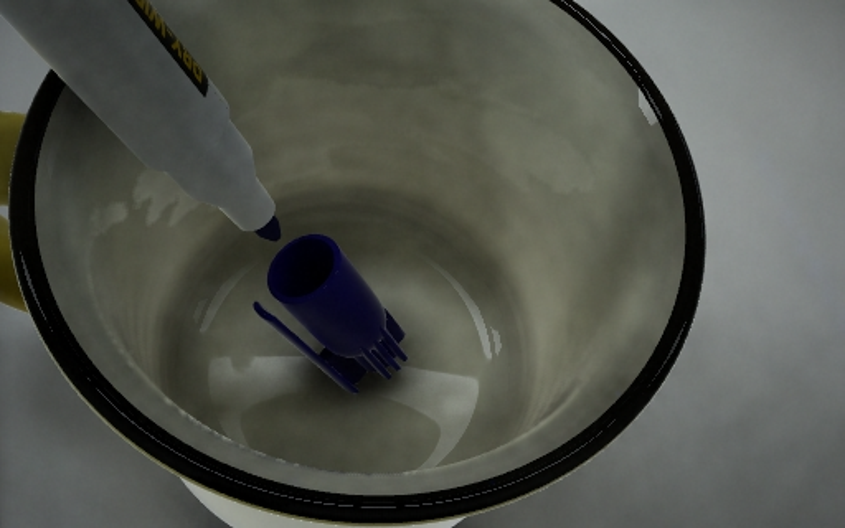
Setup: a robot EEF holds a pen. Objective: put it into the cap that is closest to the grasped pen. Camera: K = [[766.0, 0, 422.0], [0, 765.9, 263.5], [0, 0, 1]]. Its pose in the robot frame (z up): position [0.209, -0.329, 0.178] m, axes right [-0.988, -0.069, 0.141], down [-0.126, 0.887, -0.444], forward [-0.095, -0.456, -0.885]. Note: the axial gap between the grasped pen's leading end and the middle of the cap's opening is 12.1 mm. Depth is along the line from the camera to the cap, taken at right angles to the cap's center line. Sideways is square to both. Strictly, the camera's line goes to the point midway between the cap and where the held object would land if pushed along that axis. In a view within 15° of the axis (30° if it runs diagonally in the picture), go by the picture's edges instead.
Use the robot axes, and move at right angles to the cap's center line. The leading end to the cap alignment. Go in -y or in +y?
-y
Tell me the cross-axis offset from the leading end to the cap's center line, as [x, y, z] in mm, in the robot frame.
[1.4, -1.6, -0.9]
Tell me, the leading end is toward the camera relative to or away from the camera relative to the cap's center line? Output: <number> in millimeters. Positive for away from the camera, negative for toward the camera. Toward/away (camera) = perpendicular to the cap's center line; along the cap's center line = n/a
-2.3
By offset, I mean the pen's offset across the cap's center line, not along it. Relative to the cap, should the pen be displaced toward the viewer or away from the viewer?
Away from the viewer
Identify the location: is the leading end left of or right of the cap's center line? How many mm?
0.1 mm right
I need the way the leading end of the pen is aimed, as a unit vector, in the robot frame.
[-0.47, 0.09, -0.88]
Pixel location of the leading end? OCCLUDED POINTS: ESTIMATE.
(277, 238)
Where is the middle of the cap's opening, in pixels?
(302, 267)
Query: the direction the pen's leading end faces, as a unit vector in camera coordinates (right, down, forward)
[0.33, 0.53, 0.78]
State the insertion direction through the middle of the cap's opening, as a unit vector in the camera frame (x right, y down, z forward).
[0.34, 0.52, 0.78]
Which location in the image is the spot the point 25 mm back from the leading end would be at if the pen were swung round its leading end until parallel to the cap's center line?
(196, 147)
